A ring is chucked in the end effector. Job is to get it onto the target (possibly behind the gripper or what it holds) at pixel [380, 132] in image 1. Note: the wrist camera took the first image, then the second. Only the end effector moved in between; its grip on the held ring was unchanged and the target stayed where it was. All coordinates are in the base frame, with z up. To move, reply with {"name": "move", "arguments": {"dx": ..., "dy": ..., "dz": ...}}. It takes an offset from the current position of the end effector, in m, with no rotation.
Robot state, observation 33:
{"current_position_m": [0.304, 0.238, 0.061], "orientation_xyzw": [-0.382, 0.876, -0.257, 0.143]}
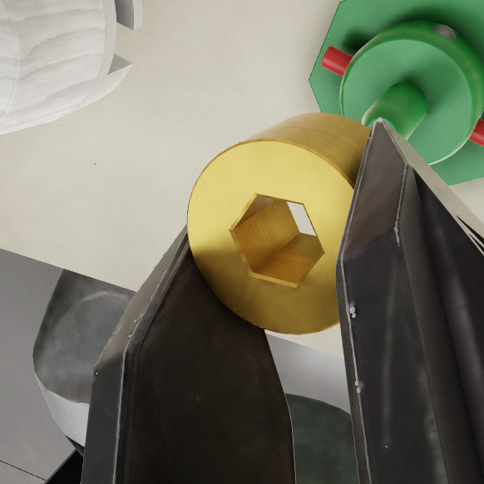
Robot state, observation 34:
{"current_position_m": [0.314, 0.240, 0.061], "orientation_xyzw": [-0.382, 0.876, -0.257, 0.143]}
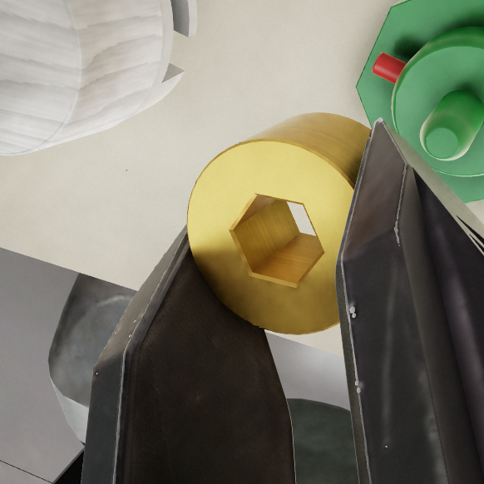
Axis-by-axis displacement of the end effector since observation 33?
[0.010, 0.002, 0.000]

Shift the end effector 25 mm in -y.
{"name": "move", "arguments": {"dx": 0.000, "dy": -0.025, "dz": 0.000}}
